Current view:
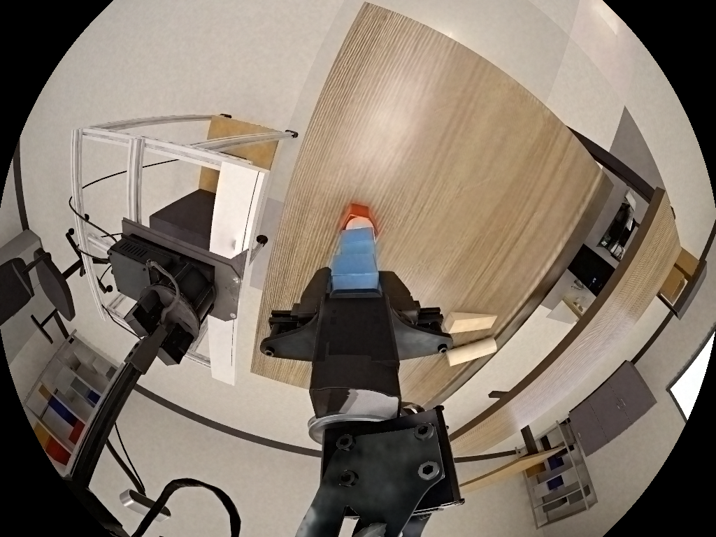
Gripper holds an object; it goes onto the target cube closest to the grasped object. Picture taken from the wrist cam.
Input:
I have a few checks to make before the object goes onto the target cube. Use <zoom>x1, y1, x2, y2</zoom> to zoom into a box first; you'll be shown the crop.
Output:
<zoom>300, 200, 400, 300</zoom>
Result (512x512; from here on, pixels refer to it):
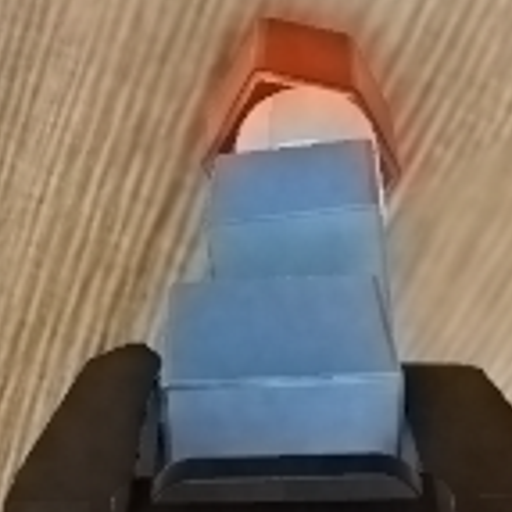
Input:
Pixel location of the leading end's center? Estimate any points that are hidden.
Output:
(277,368)
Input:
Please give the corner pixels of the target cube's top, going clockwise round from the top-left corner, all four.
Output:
(200,224), (382,204), (398,363), (229,380)
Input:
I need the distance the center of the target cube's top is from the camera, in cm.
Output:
20.8 cm
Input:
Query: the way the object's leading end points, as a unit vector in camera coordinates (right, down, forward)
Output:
[-0.05, -0.48, 0.87]
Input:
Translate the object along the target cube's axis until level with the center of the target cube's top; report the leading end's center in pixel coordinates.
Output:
(280,287)
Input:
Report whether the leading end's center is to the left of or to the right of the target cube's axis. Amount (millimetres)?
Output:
3.6 mm left
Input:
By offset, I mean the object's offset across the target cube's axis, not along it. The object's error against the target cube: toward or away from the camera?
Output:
Toward
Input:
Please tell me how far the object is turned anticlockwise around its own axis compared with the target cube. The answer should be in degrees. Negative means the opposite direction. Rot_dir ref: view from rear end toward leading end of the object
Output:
-7
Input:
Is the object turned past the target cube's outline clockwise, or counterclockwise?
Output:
clockwise
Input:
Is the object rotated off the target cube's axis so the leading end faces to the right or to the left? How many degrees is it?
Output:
3° left
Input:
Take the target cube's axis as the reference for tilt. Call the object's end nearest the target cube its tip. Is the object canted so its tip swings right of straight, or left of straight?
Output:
Left
